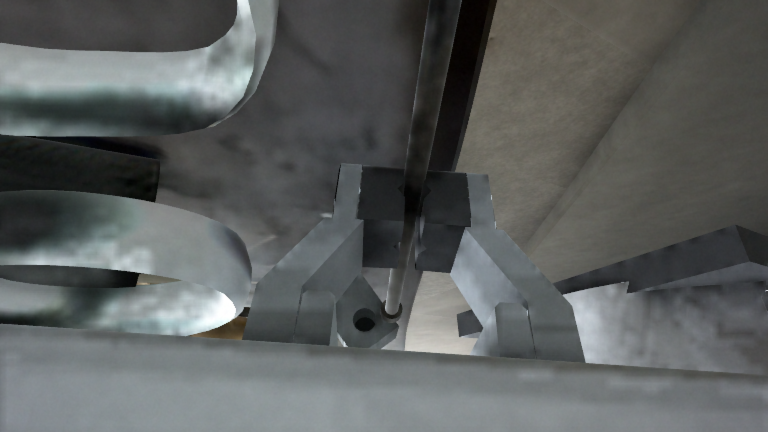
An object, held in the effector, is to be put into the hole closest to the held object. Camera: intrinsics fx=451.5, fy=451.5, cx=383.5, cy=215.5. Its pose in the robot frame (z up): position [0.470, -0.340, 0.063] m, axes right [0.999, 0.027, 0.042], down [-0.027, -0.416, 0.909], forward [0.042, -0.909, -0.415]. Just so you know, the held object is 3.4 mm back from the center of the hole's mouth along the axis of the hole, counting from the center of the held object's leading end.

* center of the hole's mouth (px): (364, 319)
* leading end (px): (391, 312)
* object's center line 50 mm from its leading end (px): (402, 246)
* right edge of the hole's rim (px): (376, 319)
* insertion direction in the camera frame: [-0.03, 0.42, 0.91]
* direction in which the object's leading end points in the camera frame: [-0.05, 0.54, 0.84]
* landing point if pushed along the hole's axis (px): (390, 314)
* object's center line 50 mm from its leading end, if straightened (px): (398, 271)

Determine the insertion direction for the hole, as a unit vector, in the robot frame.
[0.00, -1.00, 0.00]

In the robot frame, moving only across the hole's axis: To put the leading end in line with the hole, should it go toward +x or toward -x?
-x

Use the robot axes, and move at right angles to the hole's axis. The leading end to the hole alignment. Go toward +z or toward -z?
+z

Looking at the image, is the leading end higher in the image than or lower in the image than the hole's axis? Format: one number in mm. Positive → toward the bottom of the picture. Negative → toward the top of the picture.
-1.9

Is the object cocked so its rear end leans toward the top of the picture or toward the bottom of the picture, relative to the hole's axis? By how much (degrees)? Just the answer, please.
up, 8.3 deg

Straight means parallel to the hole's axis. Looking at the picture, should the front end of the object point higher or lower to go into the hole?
higher

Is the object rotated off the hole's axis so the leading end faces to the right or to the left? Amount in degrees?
left, 1.4 deg

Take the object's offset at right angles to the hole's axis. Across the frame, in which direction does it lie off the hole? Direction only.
right

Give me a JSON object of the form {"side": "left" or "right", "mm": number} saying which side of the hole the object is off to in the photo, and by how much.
{"side": "right", "mm": 9.8}

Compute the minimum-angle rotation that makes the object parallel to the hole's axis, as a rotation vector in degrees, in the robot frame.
[8, 0, 2]
